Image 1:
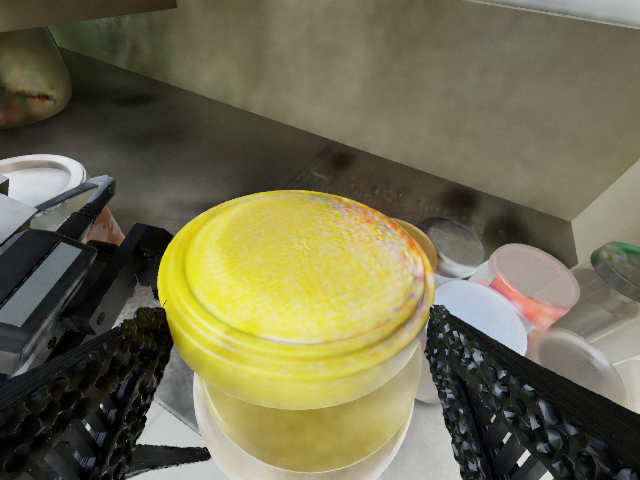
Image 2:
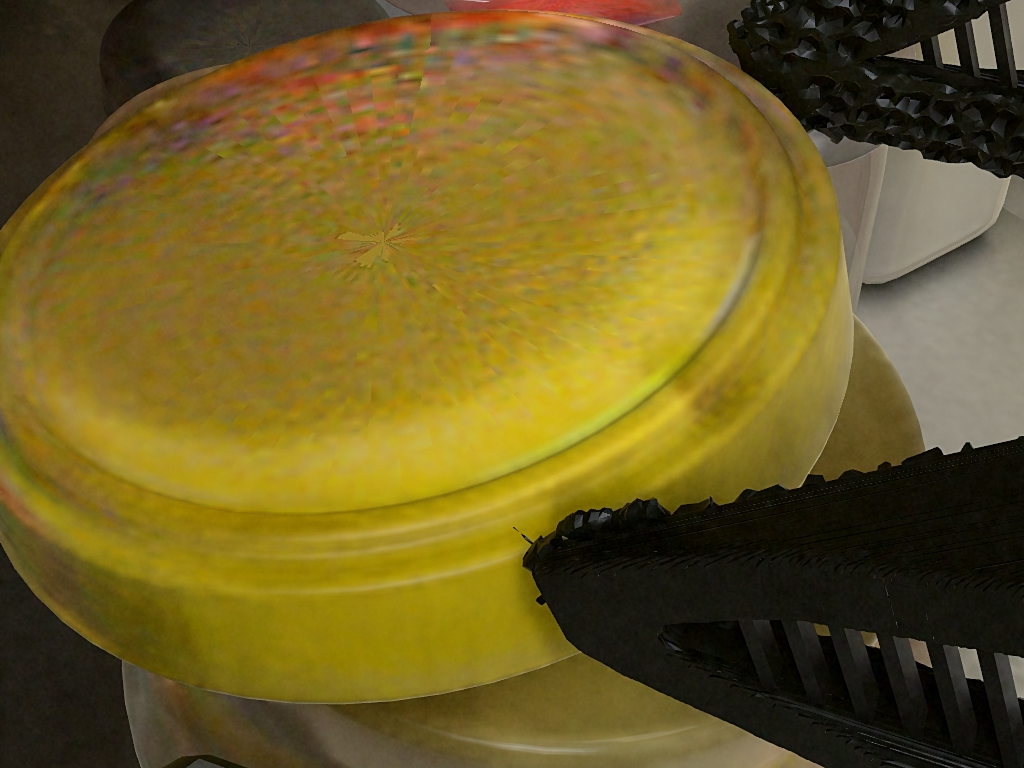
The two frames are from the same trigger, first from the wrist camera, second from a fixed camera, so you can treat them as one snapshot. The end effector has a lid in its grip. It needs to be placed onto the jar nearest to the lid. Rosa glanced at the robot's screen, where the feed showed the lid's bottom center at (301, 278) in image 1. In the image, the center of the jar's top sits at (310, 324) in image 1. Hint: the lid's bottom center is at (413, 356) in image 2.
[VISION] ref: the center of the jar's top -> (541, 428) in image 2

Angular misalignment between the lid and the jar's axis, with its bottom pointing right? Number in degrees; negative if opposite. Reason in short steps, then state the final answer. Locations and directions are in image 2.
Bottom at (413, 356)
20 mm back along its center line: (383, 241)
If it were straight, that would be at (411, 247)
The difference has a component of 29.0 px left
At about 7.78 px/mm, that's 29.0 / 7.78 = 3.7 mm
Its rear end leans asin(3.7 / 20) = 11° that way, so its bottom points right
So: 11

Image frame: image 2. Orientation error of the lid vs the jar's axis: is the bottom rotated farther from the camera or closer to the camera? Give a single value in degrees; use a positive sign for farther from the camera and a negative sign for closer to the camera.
-4

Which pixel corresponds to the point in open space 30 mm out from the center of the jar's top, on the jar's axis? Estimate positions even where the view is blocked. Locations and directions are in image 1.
(314, 292)

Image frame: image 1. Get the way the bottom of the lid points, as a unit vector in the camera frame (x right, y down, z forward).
[-0.09, 0.80, 0.59]

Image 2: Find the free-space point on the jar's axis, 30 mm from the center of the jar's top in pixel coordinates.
(550, 274)

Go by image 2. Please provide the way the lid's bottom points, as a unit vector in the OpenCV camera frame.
[0.16, 0.73, 0.67]

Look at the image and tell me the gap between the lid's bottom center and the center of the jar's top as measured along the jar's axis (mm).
14.3

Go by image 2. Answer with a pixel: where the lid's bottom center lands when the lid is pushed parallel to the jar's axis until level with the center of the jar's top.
(414, 426)

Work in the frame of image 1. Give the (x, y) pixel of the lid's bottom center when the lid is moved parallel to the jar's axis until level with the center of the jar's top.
(300, 293)

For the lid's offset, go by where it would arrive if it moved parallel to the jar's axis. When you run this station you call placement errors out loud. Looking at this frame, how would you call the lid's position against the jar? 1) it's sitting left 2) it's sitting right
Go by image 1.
1

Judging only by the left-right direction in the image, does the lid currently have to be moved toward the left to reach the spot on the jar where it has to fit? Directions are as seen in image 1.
No

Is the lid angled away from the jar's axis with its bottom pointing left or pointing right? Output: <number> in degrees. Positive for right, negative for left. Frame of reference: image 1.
0

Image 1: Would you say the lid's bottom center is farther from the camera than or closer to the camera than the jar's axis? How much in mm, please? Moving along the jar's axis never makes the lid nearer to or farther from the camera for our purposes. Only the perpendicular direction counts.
16.8 mm farther

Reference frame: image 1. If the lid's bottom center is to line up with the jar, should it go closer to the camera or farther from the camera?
Closer

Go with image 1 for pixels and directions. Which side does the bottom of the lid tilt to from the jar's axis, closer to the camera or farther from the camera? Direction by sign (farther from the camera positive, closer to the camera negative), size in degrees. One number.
-12

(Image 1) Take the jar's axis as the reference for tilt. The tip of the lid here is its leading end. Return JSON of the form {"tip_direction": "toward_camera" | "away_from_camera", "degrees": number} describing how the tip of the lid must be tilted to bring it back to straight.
{"tip_direction": "away_from_camera", "degrees": 12}
